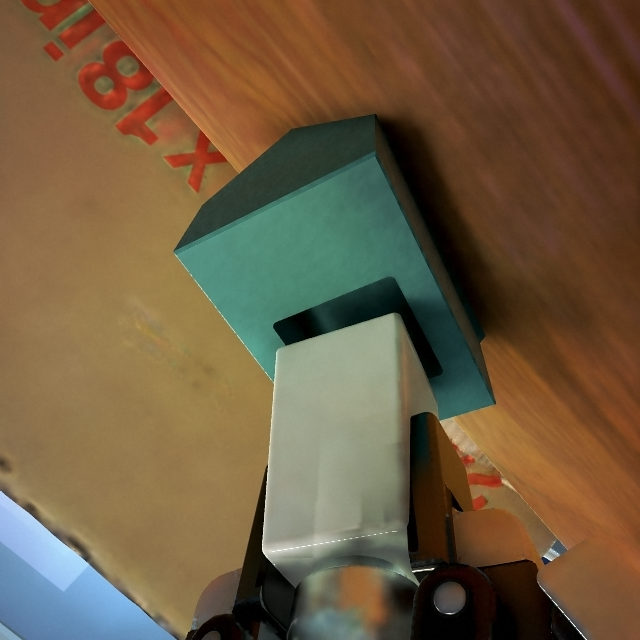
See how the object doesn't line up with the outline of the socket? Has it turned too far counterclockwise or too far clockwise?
clockwise

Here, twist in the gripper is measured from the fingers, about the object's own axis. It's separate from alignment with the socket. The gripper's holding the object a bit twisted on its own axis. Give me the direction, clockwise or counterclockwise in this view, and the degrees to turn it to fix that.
Counterclockwise, 6°

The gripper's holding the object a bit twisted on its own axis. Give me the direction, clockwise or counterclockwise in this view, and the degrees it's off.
Clockwise, 6°

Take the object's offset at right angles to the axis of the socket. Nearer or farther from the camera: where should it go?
nearer
